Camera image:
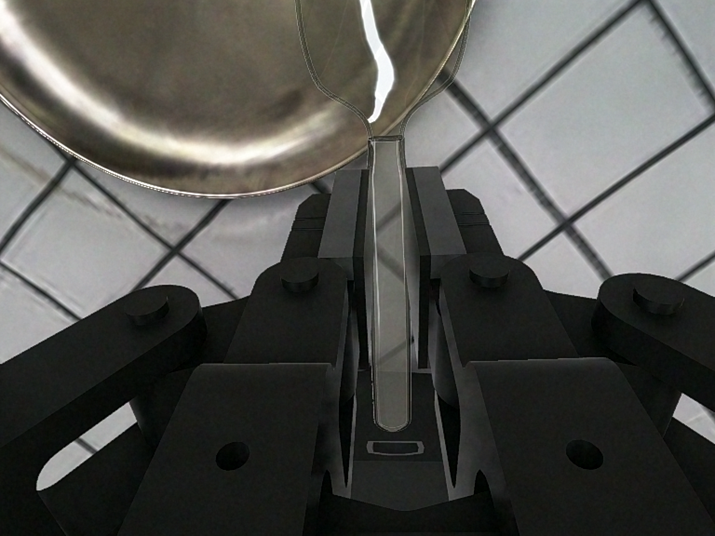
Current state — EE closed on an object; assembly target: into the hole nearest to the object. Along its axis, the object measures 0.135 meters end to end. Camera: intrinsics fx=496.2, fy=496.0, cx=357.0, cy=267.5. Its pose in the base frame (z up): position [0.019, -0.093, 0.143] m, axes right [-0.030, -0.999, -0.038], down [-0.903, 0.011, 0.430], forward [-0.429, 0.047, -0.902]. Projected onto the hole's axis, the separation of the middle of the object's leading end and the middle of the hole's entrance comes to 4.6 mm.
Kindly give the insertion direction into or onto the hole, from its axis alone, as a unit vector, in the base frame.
[-1.00, 0.00, 0.00]

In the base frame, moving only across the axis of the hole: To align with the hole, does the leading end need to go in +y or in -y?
-y

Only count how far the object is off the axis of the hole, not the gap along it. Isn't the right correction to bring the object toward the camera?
Yes

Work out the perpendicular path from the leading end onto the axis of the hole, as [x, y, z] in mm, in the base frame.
[0.0, -0.6, 1.8]

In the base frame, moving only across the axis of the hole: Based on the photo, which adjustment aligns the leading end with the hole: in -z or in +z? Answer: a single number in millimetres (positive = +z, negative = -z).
+2

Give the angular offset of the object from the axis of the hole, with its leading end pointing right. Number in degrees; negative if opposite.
+1.2

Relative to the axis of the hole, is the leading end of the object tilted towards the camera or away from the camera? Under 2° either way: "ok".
away

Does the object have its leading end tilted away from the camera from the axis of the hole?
yes
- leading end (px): (392, 431)
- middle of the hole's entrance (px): (395, 448)
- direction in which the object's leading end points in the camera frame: [0.06, 0.86, 0.50]
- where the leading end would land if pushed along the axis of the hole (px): (392, 443)
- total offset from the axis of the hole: 2 mm
